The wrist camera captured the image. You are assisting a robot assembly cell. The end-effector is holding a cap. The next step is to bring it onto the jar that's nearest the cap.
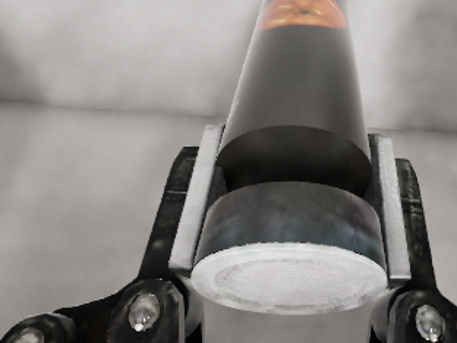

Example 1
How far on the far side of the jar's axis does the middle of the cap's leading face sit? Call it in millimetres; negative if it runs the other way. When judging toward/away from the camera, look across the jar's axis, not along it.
3.4

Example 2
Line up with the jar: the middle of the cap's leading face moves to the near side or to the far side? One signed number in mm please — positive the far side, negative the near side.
-3.4

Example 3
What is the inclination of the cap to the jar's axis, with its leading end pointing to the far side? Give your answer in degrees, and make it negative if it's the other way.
-1

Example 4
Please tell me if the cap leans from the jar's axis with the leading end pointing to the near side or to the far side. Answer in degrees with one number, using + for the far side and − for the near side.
-1
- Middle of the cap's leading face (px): (293, 228)
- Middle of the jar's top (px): (293, 179)
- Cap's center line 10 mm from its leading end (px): (291, 274)
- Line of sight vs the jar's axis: 56°

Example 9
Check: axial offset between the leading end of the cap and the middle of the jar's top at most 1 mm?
No
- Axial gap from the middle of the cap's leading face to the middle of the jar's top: 11.3 mm
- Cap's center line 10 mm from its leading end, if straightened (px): (290, 273)
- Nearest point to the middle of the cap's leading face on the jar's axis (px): (290, 221)
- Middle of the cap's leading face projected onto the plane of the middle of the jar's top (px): (296, 187)
